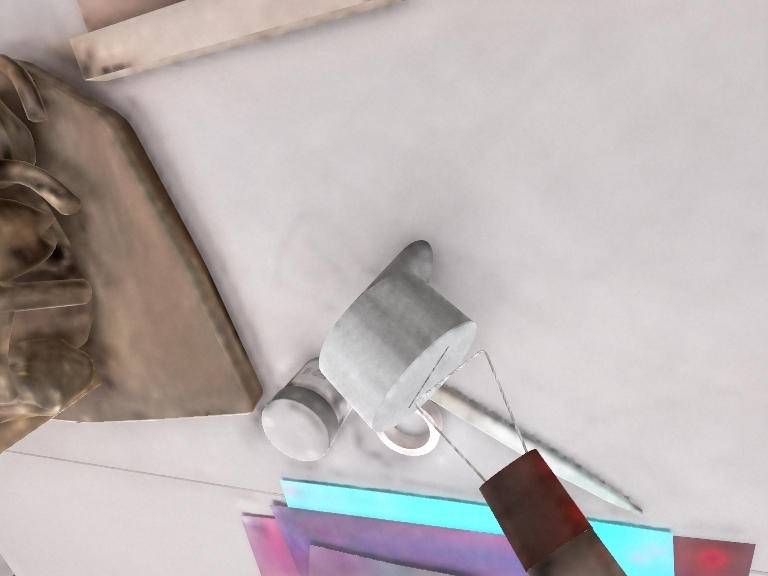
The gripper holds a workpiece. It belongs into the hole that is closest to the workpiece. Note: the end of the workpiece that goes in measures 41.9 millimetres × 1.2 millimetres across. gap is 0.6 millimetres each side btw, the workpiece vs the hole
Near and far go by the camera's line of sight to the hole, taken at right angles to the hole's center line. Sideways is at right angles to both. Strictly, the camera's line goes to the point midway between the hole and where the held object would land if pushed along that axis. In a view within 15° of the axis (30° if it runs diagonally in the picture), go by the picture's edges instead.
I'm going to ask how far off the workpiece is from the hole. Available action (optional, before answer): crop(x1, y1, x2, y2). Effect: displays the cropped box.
crop(290, 206, 660, 576)
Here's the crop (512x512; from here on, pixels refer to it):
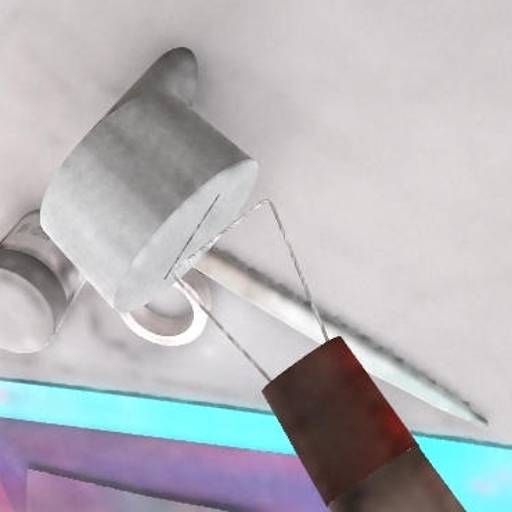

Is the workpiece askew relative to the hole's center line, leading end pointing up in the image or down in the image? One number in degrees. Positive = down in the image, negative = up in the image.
-13

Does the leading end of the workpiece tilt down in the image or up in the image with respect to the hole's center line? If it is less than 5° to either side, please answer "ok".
up

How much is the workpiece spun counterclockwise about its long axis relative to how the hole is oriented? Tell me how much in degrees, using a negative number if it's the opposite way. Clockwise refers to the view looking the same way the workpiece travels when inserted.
-30

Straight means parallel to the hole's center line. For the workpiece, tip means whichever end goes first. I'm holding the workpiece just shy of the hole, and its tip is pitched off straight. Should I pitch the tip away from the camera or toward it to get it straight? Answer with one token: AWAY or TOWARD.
TOWARD

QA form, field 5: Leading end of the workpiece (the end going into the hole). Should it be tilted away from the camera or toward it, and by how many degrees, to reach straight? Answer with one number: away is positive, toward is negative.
-19°
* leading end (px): [218, 234]
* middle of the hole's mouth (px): [190, 239]
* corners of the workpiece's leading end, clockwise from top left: [170, 269], [265, 196], [266, 197], [171, 270]
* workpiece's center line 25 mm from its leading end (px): [257, 295]
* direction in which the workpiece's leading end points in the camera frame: [-0.38, -0.61, 0.70]
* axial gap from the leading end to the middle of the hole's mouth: 6.1 mm
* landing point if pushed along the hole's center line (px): [204, 221]
